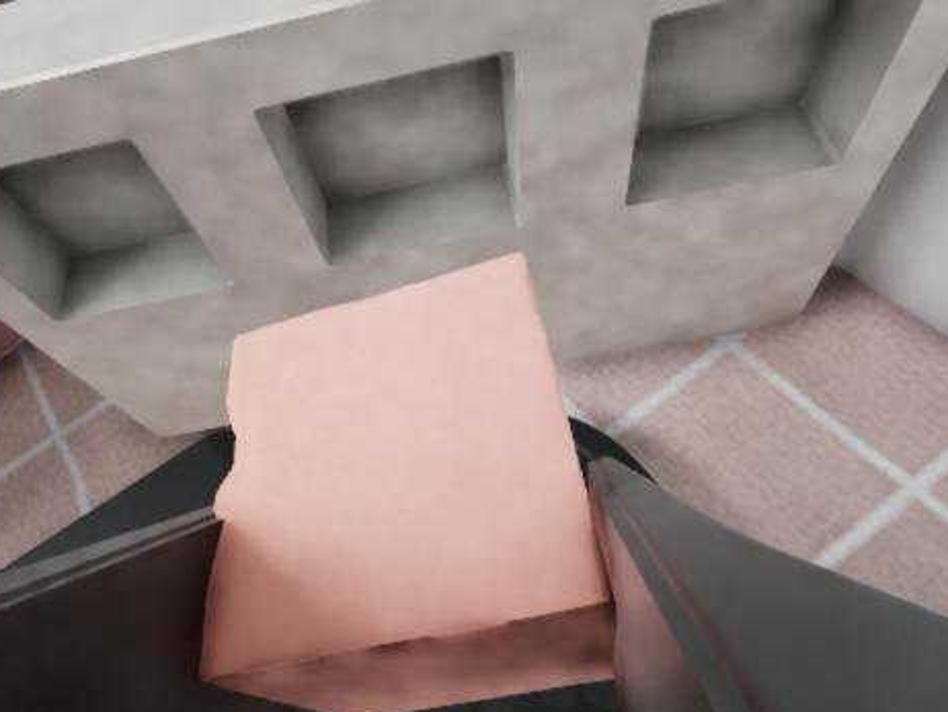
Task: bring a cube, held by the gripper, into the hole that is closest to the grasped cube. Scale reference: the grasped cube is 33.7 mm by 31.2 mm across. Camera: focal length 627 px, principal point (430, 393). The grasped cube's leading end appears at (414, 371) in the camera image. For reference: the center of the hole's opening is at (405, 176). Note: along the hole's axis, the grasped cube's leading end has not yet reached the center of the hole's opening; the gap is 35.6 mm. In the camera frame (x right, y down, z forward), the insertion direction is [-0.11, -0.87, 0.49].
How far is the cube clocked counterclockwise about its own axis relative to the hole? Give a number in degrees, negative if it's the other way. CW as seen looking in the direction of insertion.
7
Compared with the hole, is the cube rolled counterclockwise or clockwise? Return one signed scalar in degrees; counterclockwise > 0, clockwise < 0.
7
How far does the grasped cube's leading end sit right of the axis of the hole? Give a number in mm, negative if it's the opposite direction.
-1.9
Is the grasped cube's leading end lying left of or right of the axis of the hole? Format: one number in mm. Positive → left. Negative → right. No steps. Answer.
1.9
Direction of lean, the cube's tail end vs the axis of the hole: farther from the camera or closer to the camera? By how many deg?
Closer, 6°
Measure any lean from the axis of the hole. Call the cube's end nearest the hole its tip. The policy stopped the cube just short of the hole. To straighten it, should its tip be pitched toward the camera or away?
Its tip should be pitched toward the camera.
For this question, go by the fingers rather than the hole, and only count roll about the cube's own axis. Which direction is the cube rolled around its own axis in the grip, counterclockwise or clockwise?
Counterclockwise
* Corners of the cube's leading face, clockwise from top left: (230, 332), (522, 246), (560, 402), (342, 456)
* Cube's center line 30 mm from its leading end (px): (440, 608)
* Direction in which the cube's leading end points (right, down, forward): [-0.10, -0.81, 0.57]
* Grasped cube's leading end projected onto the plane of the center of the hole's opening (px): (392, 176)
